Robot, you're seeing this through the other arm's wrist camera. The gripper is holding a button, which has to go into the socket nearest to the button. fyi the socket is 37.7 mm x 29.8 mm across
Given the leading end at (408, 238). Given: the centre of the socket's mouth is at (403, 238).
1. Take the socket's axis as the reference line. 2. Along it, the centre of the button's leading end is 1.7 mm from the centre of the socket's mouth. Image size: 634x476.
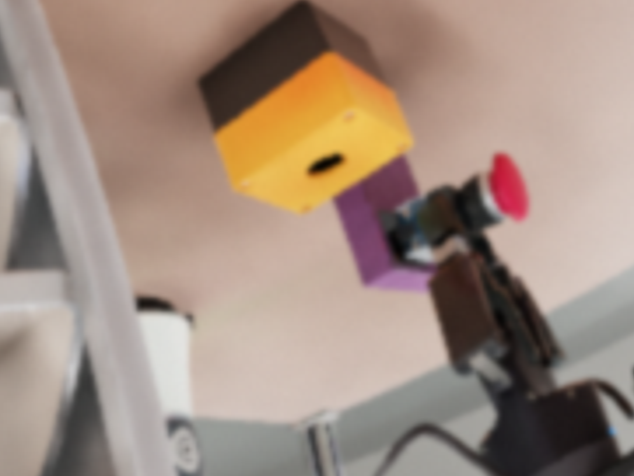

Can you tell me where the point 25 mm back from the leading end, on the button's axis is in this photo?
(441, 221)

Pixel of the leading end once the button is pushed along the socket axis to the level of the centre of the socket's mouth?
(406, 239)

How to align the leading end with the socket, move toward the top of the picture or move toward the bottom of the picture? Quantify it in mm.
up, 1.5 mm

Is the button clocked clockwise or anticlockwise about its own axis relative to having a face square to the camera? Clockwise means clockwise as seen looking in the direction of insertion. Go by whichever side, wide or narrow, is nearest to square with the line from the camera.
clockwise

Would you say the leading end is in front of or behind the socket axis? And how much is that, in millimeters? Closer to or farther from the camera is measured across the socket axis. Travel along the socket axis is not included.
Unclear from this view: somewhere between 7.0 mm in front and 15.0 mm behind. A closer look or another angle would help.
